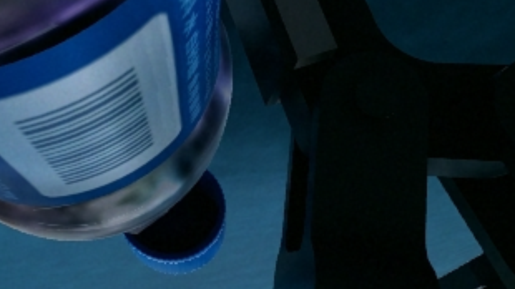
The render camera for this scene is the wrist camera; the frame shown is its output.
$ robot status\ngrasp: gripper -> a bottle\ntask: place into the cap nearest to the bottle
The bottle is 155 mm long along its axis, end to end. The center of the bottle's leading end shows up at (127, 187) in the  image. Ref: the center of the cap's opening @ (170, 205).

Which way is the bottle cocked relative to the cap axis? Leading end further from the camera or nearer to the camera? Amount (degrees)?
1° further

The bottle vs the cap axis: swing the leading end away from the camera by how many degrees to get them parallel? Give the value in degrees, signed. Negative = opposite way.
-1

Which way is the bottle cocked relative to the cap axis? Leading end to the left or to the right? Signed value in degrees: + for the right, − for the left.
1

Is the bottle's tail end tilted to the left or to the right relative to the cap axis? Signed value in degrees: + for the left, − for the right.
1

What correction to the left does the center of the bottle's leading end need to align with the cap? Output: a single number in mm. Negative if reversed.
-10

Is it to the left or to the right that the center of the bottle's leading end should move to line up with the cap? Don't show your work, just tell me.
Right

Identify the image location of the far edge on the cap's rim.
(155, 164)

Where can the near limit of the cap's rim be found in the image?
(186, 251)

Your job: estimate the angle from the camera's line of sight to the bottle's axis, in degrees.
22

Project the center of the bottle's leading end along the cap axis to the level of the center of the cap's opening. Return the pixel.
(136, 209)

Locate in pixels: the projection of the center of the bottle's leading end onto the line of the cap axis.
(164, 183)
